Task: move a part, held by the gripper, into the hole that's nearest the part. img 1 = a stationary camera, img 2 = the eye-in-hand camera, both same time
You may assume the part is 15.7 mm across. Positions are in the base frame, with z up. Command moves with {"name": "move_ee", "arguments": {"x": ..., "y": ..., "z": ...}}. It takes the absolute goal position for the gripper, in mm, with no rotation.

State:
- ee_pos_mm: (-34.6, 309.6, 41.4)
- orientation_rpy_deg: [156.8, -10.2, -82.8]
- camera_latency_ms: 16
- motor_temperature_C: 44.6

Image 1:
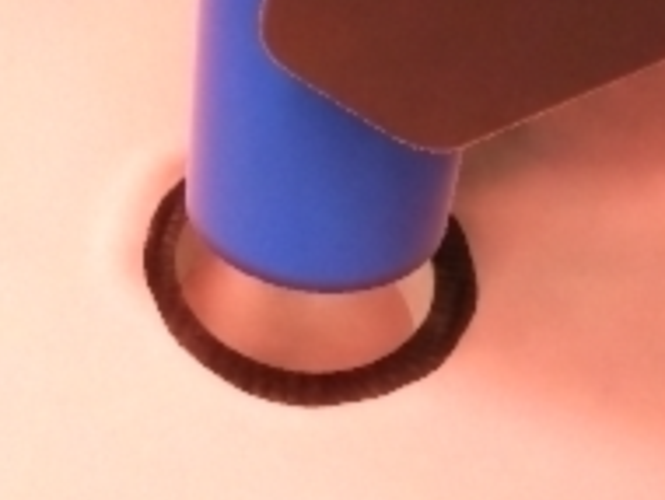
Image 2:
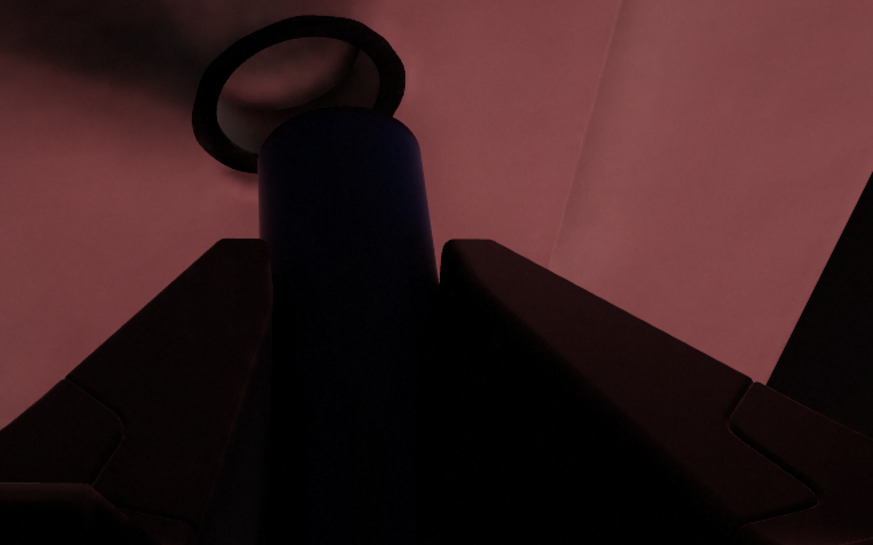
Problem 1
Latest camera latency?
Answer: 16 ms
